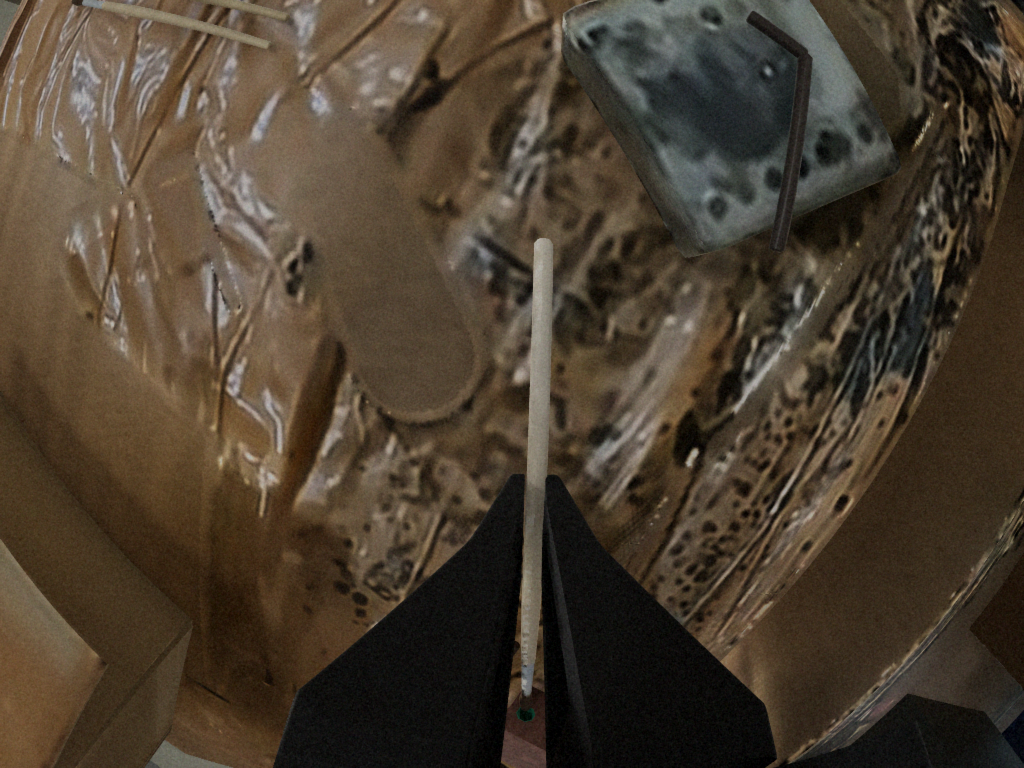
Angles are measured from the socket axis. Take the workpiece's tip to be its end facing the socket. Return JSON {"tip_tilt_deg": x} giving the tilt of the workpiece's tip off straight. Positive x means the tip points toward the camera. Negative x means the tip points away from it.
{"tip_tilt_deg": -1.8}
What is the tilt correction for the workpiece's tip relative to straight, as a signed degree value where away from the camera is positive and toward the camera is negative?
-1.8°
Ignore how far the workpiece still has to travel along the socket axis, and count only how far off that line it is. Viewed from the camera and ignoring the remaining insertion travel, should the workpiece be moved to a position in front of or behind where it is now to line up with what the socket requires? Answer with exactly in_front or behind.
in_front
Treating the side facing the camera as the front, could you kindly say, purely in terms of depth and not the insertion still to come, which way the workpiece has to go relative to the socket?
Toward the front
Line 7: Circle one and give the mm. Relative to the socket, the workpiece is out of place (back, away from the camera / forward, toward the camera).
Back, away from the camera, 2.8 mm
